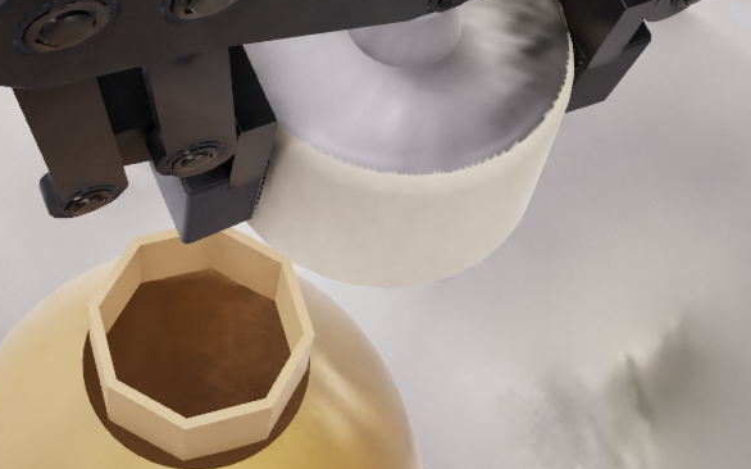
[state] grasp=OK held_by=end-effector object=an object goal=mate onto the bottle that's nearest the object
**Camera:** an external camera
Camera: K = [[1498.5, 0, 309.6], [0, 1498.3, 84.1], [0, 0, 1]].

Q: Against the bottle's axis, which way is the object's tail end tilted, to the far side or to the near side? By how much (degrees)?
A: Far side, 1 degree
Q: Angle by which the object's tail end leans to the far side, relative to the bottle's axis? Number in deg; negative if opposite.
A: 1
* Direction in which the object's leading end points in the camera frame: [-0.08, 0.55, 0.83]
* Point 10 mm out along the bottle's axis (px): x=203, y=289
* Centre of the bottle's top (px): x=201, y=319
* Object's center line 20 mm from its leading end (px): x=399, y=48
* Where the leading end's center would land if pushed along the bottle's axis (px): x=336, y=305
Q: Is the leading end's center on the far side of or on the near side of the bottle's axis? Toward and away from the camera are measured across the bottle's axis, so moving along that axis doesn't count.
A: Far side
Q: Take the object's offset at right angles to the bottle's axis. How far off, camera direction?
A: 5.5 mm too far from the camera.
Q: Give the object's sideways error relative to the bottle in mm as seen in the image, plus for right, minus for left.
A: +18.2 mm
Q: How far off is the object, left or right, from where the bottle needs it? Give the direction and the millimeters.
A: 18.2 mm right
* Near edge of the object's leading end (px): x=357, y=291
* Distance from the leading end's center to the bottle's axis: 19.0 mm
